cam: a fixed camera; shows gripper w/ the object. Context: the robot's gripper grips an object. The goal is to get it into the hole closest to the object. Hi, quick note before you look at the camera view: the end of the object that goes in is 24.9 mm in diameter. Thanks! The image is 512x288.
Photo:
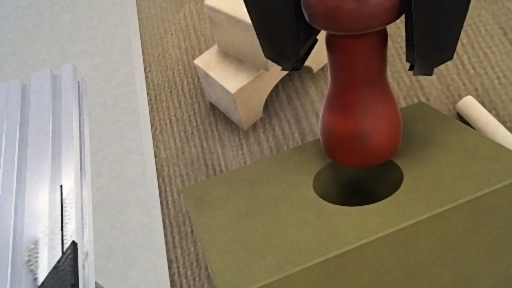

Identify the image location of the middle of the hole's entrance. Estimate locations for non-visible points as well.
(357, 178)

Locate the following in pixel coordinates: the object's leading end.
(360, 145)

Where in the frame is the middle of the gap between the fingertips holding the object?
(360, 60)

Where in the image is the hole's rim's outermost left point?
(312, 184)

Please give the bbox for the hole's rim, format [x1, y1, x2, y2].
[312, 154, 403, 206]

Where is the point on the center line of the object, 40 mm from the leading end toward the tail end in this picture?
(355, 23)

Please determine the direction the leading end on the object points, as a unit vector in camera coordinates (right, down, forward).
[0.15, 0.83, 0.54]

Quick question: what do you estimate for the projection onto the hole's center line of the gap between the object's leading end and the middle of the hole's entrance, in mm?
2.3 mm

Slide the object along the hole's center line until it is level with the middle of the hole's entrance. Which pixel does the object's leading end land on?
(361, 151)

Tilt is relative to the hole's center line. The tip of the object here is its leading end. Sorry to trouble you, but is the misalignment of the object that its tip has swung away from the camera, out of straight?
Yes

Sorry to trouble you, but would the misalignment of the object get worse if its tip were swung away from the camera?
Yes

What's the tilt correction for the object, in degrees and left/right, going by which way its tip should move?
4° right

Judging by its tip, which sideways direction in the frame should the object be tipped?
Right

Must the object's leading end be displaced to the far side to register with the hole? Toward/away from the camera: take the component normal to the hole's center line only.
no

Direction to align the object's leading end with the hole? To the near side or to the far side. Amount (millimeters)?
near side, 14.5 mm

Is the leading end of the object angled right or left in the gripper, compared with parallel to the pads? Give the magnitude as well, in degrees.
left, 2 degrees

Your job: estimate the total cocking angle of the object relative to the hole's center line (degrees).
5 degrees
